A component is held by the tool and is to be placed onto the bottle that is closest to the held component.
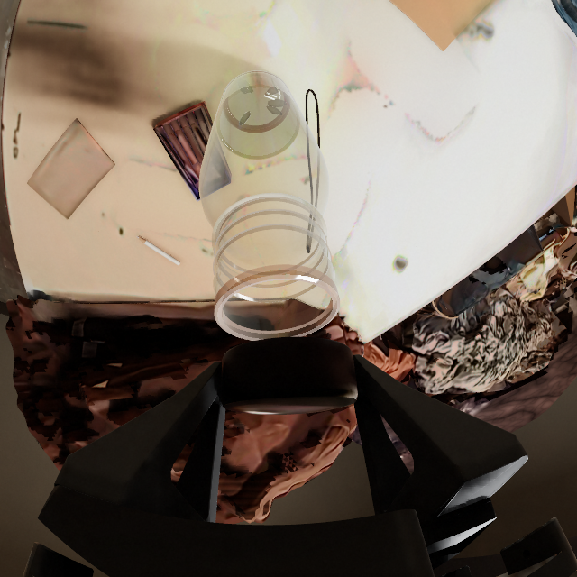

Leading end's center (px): (287, 360)
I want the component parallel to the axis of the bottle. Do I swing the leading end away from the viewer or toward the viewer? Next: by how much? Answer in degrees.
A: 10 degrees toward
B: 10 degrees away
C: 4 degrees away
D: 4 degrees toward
C
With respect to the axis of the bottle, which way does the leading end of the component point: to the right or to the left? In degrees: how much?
Right, 4 degrees
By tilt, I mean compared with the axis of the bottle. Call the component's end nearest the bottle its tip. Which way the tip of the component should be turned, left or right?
It should be turned to the left.
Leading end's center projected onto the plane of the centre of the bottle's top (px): (285, 339)
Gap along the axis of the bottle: 9.5 mm
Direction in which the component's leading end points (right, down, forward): [-0.05, -0.85, 0.52]
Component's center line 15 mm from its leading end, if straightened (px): (292, 394)
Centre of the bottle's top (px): (278, 315)
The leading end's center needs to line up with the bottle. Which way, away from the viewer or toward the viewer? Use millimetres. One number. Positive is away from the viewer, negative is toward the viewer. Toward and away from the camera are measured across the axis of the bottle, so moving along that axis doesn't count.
-21.2
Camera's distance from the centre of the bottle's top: 10.3 cm
